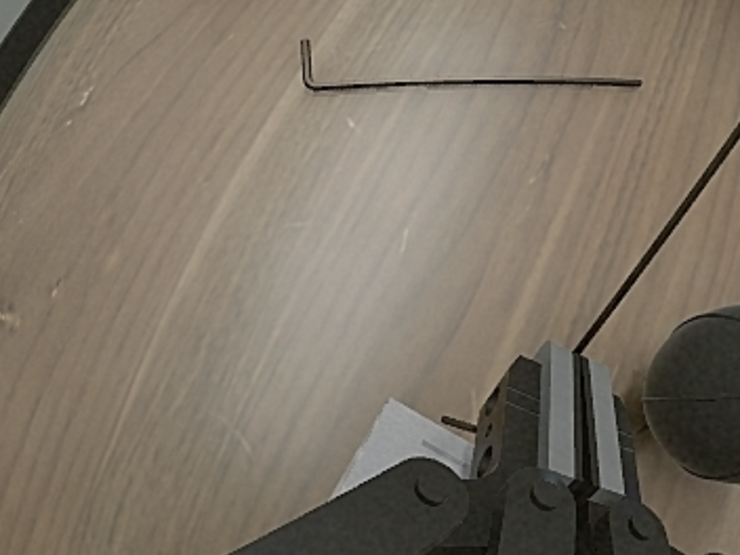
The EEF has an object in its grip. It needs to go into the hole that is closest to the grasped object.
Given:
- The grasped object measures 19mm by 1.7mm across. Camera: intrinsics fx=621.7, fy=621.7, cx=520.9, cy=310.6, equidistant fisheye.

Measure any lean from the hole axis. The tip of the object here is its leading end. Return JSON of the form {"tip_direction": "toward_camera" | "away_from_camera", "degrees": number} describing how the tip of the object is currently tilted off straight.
{"tip_direction": "away_from_camera", "degrees": 14}
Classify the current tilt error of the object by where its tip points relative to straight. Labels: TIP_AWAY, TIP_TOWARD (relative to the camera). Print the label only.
TIP_AWAY
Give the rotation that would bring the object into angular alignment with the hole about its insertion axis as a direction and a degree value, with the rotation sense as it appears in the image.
clockwise 16 deg
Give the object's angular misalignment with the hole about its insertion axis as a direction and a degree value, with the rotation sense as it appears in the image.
anticlockwise 16 deg
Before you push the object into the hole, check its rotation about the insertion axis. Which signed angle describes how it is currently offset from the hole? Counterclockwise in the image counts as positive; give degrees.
+16°
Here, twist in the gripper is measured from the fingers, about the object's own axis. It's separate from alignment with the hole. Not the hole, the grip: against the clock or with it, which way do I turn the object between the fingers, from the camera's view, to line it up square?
with
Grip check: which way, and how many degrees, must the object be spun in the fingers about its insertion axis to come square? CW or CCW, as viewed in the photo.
CW 8°
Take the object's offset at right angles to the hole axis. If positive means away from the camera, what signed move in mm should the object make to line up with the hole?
-2.4 mm
